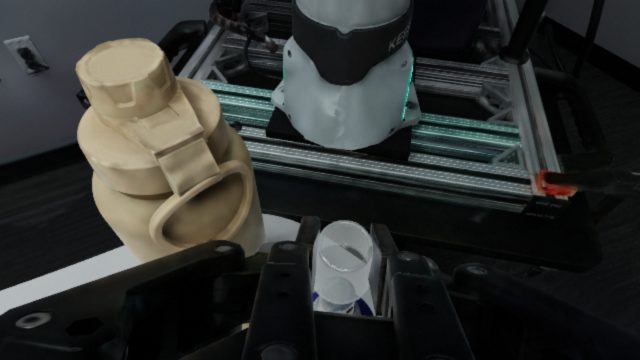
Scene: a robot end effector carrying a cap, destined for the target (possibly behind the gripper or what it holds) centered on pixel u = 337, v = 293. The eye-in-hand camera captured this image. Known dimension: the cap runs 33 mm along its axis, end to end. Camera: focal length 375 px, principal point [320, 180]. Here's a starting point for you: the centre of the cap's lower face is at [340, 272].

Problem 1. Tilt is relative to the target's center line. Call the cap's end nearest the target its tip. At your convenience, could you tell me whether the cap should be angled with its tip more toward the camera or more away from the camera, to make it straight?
Toward

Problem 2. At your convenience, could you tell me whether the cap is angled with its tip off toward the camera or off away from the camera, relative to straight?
Away
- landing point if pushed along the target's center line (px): [338, 289]

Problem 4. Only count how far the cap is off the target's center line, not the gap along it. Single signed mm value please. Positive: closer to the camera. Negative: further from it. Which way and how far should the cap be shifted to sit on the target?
1.9

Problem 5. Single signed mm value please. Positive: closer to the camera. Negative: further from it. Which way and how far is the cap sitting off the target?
-1.9
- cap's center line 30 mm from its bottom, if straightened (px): [344, 238]
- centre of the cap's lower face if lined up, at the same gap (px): [339, 276]
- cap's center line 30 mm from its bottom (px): [344, 247]
